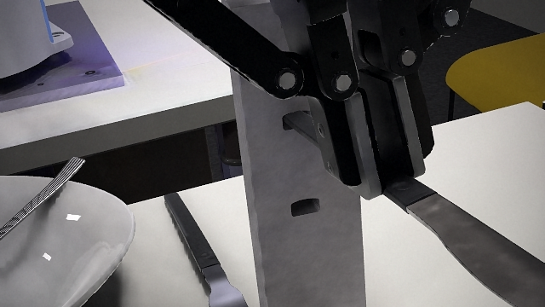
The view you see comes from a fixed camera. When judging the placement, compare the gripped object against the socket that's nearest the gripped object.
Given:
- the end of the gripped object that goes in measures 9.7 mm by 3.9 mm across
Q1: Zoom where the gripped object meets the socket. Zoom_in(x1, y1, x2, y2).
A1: zoom_in(240, 40, 340, 140)
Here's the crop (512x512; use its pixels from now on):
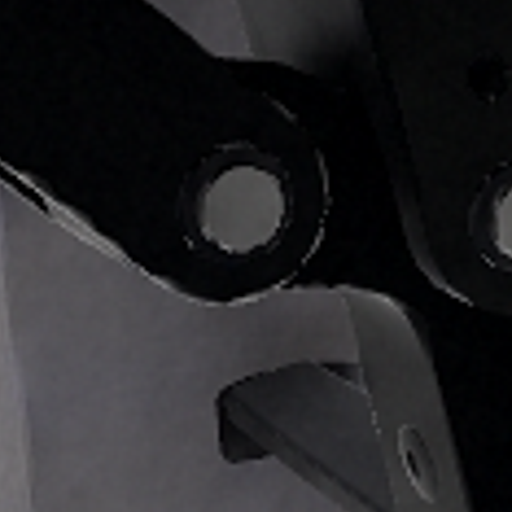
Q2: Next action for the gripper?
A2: Tilt the gripped object's tail end 7.4° left and 6.1° down in the image, pivoting on its leading end. Roll it 9.0° clockwise, as seen from its tail end. Move the gripped object 3.2 mm right and 3.2 mm down in the image. Then slide it straight in.
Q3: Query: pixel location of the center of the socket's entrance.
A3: [295, 408]
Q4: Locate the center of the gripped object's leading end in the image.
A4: [266, 387]
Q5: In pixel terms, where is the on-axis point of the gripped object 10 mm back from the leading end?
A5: [310, 416]
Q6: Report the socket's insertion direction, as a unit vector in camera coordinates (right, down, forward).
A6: [-0.22, -0.41, 0.89]
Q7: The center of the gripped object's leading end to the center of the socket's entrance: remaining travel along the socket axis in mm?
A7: 2.3 mm
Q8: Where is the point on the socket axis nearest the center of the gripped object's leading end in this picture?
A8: [302, 418]
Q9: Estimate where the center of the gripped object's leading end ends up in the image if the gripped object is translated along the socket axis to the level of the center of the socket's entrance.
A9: [260, 377]
